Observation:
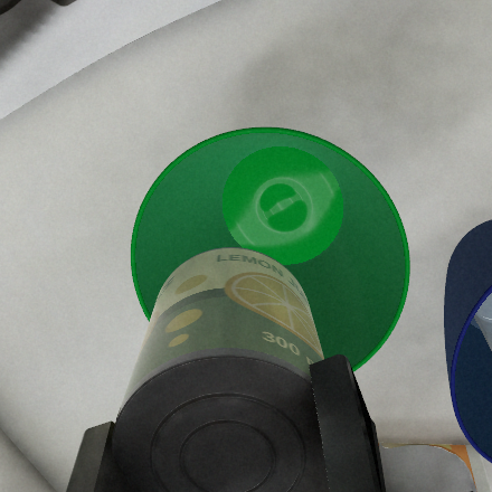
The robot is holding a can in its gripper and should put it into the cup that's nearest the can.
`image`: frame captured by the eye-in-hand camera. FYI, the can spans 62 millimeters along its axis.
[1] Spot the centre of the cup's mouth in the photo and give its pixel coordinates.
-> [267, 271]
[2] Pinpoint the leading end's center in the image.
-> [232, 321]
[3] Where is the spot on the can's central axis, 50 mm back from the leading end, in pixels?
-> [229, 424]
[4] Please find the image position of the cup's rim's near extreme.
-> [303, 137]
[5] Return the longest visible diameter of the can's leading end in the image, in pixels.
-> 155 px
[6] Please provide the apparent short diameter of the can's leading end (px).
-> 141 px
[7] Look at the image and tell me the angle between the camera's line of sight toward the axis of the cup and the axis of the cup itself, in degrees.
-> 20°
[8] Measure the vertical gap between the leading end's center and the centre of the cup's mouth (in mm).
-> 7 mm
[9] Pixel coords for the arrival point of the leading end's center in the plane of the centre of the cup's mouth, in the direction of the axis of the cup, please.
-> [235, 310]
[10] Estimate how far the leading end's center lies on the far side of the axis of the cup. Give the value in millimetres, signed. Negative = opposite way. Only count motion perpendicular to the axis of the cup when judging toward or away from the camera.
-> 14
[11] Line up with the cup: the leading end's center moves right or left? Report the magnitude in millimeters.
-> Right, 6 mm
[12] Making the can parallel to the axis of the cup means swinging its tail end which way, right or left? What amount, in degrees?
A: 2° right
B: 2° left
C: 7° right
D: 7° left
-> D
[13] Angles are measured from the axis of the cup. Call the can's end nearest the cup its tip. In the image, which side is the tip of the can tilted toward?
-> Left
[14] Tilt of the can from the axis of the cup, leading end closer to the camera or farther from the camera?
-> Farther
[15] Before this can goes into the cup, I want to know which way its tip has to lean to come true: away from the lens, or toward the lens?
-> Toward the lens
